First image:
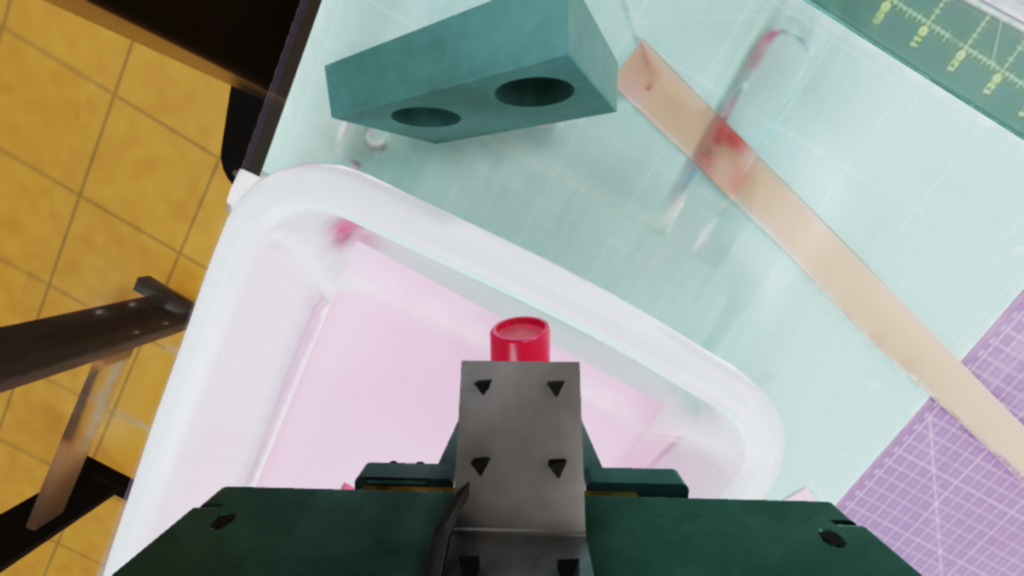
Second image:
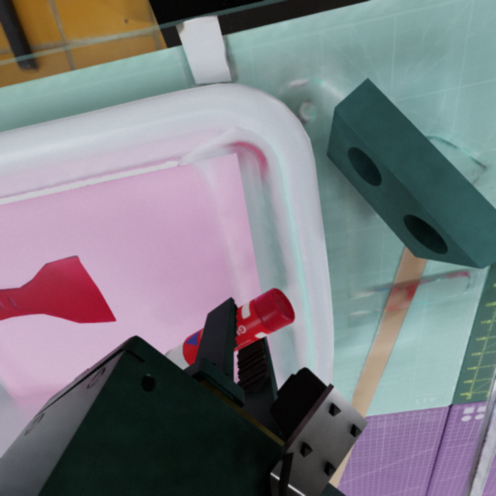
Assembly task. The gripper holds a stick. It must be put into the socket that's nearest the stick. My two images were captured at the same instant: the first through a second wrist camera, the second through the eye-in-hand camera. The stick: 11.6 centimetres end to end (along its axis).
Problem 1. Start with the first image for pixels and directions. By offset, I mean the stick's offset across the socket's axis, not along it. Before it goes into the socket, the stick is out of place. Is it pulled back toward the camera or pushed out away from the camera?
Pushed out
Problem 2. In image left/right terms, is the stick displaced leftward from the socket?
Yes
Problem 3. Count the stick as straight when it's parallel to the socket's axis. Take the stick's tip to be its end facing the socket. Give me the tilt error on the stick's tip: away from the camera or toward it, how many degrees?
Toward the camera, 4.9°
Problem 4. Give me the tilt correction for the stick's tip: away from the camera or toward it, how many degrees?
Away from the camera, 4.9°
